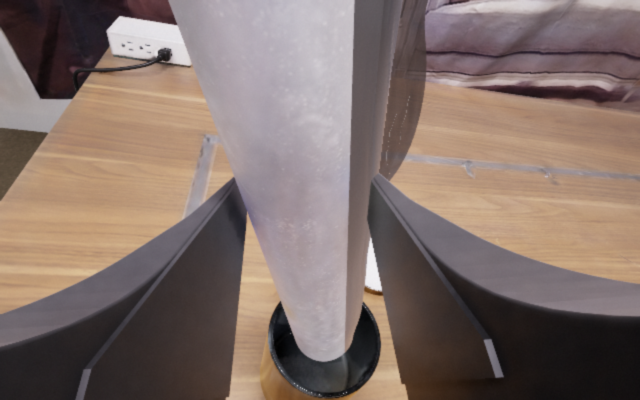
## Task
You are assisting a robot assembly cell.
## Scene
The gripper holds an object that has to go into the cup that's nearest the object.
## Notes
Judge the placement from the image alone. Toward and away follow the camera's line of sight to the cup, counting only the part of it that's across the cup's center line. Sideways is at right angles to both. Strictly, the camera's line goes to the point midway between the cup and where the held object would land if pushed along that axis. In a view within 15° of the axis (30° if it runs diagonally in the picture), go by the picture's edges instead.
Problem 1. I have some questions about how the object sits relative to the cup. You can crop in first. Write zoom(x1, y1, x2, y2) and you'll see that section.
zoom(200, 140, 460, 400)
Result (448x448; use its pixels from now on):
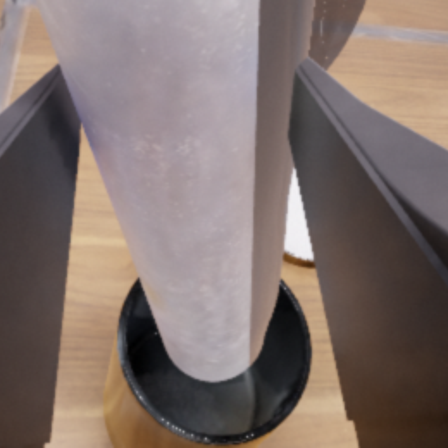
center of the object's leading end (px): (213, 327)
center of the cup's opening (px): (217, 333)
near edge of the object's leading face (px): (189, 376)
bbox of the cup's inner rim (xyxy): [124, 250, 305, 435]
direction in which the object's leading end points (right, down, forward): [0.04, 0.59, 0.80]
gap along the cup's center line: 10.8 mm
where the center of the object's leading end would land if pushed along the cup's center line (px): (208, 336)

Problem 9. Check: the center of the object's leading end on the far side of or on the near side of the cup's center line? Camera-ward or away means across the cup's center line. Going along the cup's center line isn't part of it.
near side

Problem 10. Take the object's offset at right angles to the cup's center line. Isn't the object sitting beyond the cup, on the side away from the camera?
No

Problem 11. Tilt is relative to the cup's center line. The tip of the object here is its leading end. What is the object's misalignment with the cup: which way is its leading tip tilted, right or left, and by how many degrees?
Right, 9 degrees

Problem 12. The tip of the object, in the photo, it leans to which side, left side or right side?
right

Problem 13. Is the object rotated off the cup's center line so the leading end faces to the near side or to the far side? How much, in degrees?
far side, 11°

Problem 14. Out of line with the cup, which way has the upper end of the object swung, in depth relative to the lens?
Toward the lens
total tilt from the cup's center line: 14°
